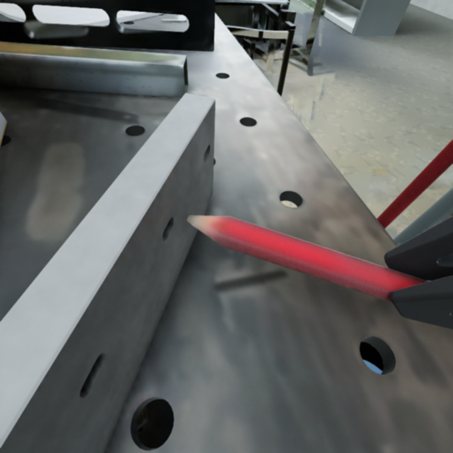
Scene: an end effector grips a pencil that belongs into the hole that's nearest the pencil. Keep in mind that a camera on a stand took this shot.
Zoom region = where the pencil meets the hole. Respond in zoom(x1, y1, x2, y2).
zoom(110, 130, 270, 290)
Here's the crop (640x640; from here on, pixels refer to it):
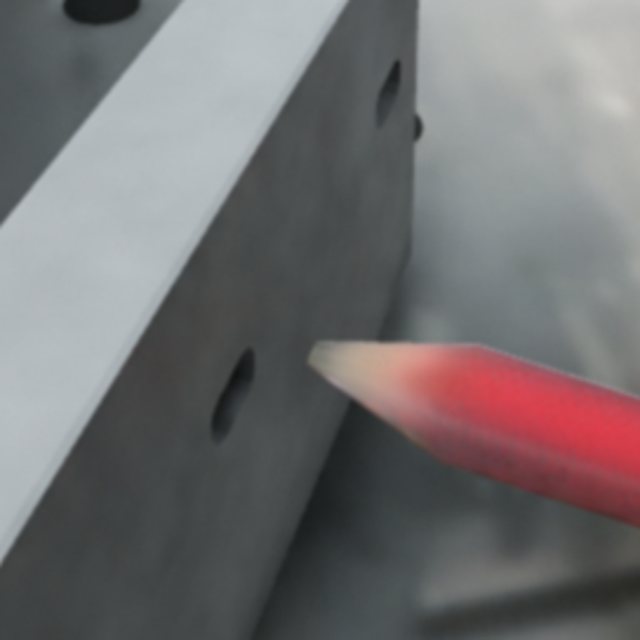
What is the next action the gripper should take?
Swing the pencil's tail end 4° toward the top of the picture and 5° nearer to the camera, pivoting on its leading end. Move the pencil 5.8 mm toward the bottom of the picture and 1.7 mm further from the camera. Then guide it straight in.
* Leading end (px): x=311, y=353
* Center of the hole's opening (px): x=233, y=396
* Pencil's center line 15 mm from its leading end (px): x=459, y=402
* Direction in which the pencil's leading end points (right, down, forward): [-0.95, -0.31, 0.02]
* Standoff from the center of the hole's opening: 7.0 mm
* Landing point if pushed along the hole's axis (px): x=243, y=336
